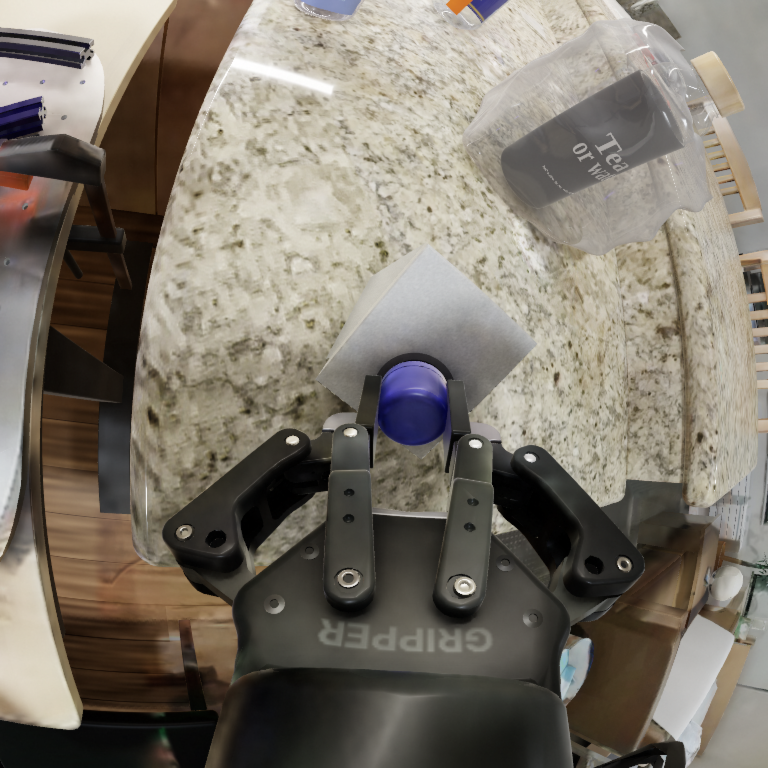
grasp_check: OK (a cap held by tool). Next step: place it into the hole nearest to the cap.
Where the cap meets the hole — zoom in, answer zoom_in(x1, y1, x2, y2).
zoom_in(350, 300, 510, 460)
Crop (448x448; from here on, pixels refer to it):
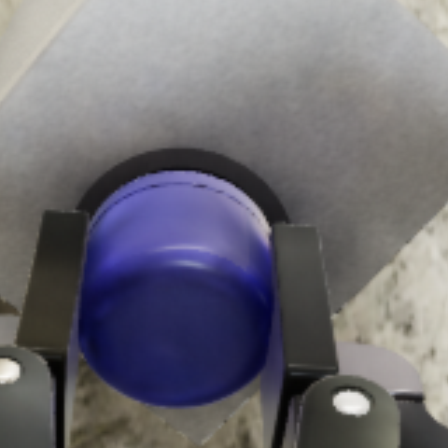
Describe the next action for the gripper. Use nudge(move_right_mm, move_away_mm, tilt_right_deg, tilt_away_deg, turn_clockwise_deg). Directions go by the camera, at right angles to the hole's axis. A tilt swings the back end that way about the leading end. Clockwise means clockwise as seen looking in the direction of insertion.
nudge(0.2, 3.3, 0, -10, 0)
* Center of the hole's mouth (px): (180, 258)
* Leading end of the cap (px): (179, 253)
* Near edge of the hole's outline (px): (182, 167)
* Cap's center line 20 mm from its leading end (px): (176, 326)
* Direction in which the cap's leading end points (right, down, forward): [0.08, -0.52, 0.85]
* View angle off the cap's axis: 32.4°
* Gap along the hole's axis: 5.9 mm
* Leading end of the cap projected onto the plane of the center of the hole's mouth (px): (179, 239)
